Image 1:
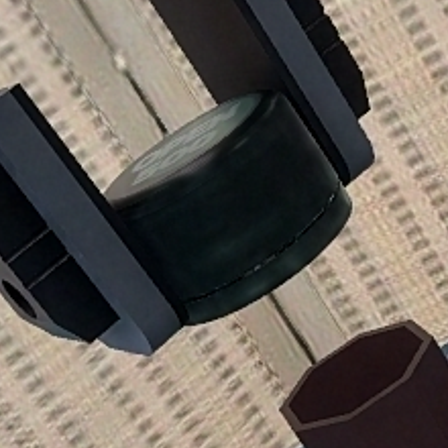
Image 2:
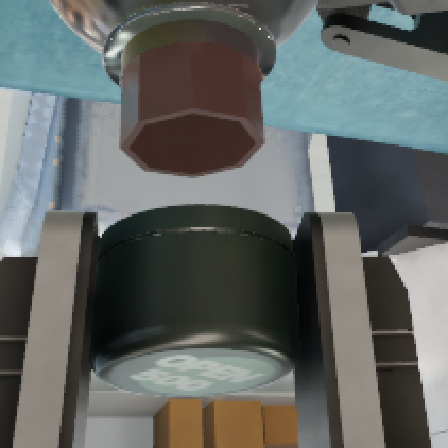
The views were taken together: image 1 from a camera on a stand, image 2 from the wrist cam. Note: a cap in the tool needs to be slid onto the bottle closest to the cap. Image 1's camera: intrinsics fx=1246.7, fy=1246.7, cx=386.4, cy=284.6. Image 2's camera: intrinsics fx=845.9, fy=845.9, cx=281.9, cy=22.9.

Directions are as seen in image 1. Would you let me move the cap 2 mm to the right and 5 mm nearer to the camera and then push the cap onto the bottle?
Yes. It's already straight, so go ahead.
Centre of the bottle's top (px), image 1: (354, 373)
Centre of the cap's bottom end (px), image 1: (261, 259)
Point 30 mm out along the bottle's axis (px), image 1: (240, 196)
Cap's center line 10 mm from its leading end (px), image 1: (221, 200)
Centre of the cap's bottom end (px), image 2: (196, 244)
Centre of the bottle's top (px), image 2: (192, 145)
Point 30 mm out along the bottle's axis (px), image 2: (196, 322)
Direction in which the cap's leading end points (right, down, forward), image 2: [-0.06, -0.80, 0.60]
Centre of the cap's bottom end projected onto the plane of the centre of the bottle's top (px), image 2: (193, 130)
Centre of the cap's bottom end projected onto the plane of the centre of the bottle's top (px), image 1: (334, 371)
